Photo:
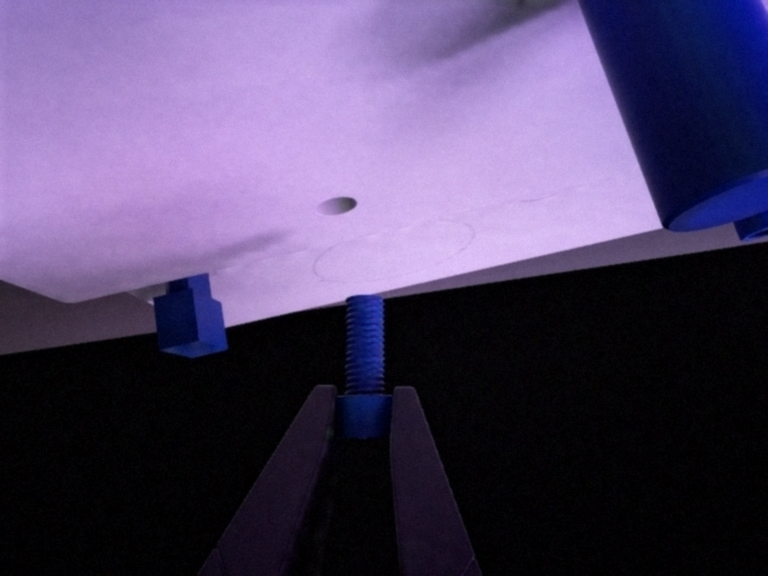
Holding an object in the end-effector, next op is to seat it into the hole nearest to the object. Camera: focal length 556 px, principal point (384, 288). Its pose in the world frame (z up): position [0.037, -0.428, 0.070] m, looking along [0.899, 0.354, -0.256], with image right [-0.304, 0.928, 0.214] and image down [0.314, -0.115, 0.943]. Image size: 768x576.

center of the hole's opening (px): (336, 207)
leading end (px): (364, 299)
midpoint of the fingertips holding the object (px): (372, 391)
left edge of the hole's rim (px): (316, 211)
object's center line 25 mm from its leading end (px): (366, 421)
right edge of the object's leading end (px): (384, 298)
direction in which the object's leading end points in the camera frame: [-0.02, -0.97, 0.26]
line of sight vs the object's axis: 76°
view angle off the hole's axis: 66°
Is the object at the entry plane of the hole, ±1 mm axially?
no
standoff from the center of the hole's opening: 21.7 mm
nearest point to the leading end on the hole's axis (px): (356, 300)
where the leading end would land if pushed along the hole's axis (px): (344, 206)
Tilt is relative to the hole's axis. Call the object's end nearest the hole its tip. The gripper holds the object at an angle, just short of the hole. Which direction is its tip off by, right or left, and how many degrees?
Right, 11 degrees
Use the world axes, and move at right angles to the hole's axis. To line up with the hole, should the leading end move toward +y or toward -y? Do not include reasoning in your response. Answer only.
-y
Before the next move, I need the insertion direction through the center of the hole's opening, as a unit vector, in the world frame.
[0.00, 0.00, -1.00]
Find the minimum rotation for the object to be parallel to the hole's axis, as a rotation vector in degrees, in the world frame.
[-11, -4, 0]
